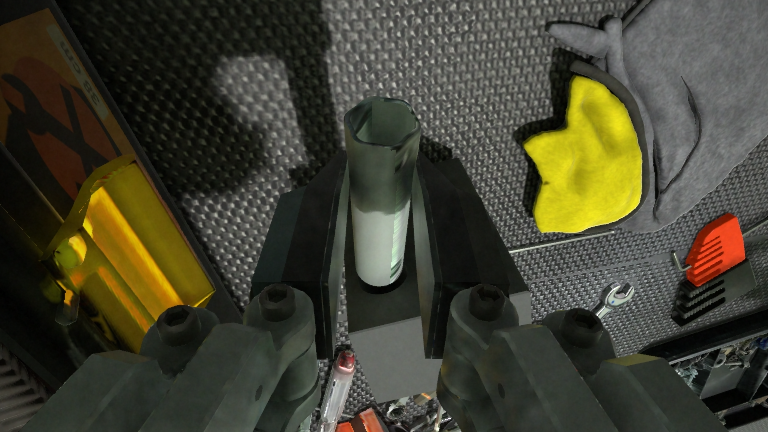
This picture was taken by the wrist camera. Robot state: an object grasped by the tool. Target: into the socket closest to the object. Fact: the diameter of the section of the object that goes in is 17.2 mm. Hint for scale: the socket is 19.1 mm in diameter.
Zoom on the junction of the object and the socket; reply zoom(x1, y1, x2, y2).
zoom(270, 90, 530, 350)
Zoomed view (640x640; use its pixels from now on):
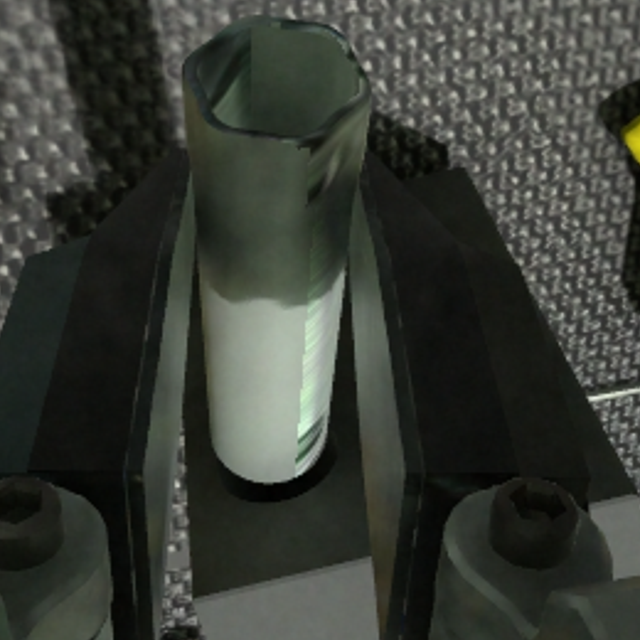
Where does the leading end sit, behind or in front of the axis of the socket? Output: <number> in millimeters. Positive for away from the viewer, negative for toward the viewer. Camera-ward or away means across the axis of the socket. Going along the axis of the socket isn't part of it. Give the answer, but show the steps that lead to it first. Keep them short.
Leading end at (268, 433), socket at (277, 456)
Gap along the axis ≈ 5.3 mm
Pushed straight in, it lands at (276, 458)
Its miss has a component of 1.7 px toward the viewer
Scale that way ≈ 4.49 px/mm
Offset = 1.7 / 4.49 = 0.4 mm
So: -0.4
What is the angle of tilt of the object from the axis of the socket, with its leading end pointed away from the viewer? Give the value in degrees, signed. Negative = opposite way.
22
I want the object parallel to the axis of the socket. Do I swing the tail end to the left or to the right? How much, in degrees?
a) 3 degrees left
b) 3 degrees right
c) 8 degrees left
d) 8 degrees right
c
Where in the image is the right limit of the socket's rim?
(336, 437)
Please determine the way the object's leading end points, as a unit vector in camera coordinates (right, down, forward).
[-0.02, 0.56, 0.83]
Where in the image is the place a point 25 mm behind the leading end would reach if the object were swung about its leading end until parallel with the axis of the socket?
(227, 301)
